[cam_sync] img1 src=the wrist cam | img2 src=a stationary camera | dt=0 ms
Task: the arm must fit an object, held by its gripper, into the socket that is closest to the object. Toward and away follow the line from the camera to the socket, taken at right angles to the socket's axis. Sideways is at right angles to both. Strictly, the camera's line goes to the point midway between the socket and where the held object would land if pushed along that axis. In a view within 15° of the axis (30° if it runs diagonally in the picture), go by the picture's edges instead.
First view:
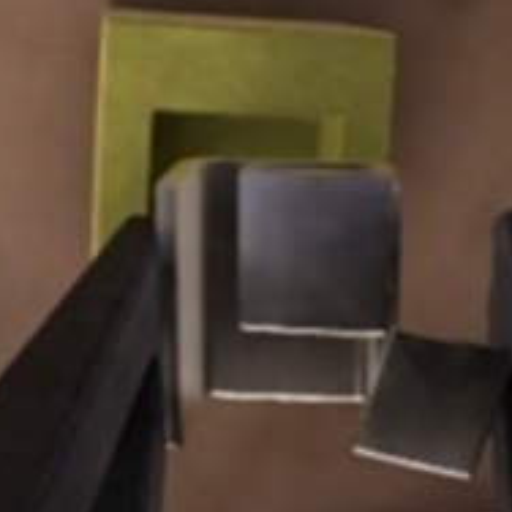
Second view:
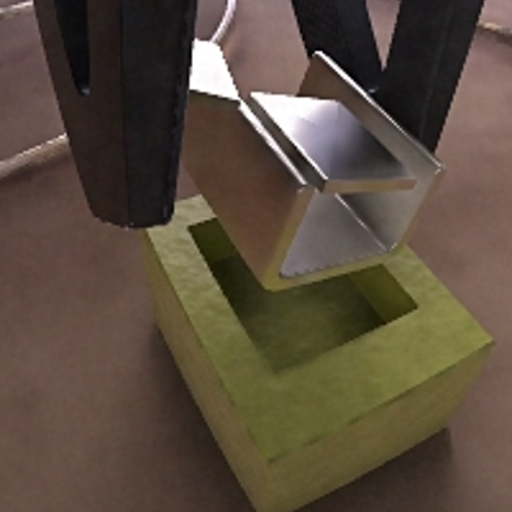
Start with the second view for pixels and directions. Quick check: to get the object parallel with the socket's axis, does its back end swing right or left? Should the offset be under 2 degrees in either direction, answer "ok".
left
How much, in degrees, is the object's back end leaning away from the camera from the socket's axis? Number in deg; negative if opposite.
+7
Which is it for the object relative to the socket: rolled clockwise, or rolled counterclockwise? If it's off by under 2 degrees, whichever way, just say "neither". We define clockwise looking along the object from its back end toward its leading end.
counterclockwise
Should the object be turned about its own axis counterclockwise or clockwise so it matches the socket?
clockwise
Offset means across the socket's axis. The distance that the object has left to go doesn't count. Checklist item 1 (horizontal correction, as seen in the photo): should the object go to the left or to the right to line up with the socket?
Right
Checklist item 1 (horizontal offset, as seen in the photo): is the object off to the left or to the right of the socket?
Left
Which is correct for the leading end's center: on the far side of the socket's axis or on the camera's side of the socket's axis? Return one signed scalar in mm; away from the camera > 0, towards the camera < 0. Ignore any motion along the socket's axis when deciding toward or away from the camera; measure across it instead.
+0.9
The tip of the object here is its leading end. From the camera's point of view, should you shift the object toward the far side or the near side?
The near side
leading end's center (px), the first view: [286, 280]
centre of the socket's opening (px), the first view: [243, 228]
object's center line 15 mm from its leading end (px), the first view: [278, 319]
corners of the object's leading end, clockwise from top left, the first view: [190, 156], [384, 160], [379, 393], [193, 387]
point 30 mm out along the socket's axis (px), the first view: [291, 303]
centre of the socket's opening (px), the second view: [297, 267]
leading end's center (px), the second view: [275, 203]
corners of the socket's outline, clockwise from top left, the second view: [185, 226], [317, 185], [420, 307], [272, 375]
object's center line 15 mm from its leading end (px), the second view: [308, 122]
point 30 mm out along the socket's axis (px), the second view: [313, 123]
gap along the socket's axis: 13.7 mm
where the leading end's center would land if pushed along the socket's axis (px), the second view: [271, 261]
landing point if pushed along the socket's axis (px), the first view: [264, 248]
